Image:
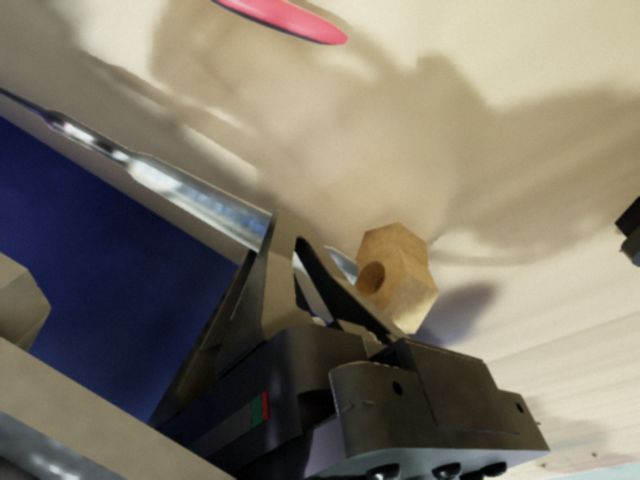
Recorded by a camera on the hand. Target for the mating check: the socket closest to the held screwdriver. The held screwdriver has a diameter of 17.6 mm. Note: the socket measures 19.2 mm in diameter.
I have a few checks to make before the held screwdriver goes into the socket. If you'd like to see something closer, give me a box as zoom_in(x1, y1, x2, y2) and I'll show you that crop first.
zoom_in(190, 190, 400, 400)
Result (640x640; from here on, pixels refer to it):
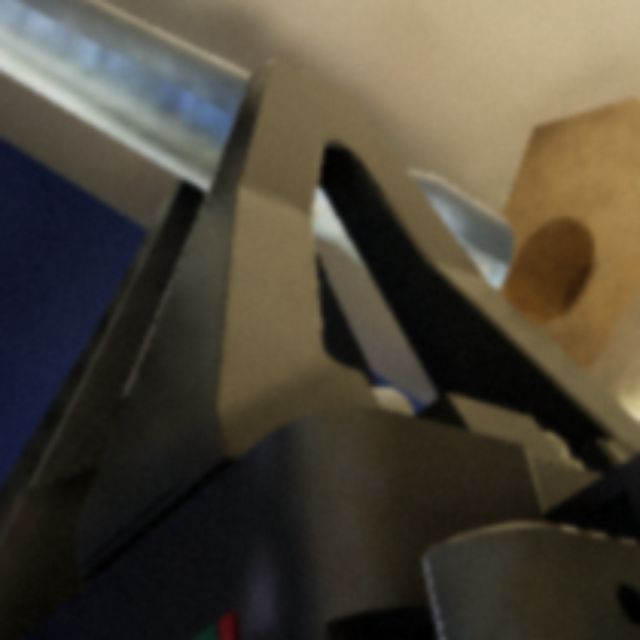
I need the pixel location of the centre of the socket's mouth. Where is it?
x=549, y=270
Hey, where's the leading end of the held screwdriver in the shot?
x=476, y=268
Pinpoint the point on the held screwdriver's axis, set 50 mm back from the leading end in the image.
x=189, y=111
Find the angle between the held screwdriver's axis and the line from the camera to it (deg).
59.7°
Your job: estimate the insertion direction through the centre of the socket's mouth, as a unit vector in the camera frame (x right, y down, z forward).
[0.74, 0.45, 0.50]
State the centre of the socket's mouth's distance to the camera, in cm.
19.3 cm
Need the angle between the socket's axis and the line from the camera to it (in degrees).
50.3°
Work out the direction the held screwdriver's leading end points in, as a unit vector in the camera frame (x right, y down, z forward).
[0.79, 0.46, 0.41]
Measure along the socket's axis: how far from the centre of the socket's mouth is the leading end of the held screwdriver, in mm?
19.6 mm
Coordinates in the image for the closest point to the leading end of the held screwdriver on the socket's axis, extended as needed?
x=465, y=220
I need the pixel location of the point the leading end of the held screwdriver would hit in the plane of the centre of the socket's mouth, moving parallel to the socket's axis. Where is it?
x=563, y=317
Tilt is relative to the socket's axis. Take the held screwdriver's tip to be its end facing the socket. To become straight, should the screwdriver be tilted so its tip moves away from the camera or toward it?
It should be tilted so its tip moves away from the camera.
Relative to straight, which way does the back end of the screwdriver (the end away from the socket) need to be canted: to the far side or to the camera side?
Camera side
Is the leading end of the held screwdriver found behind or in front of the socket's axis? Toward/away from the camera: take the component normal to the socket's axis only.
In front
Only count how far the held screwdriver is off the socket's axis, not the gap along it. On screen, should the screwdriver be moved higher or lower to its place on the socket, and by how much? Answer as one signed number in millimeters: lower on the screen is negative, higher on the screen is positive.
+5.5 mm
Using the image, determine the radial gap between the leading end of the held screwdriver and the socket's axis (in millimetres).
10.4 mm
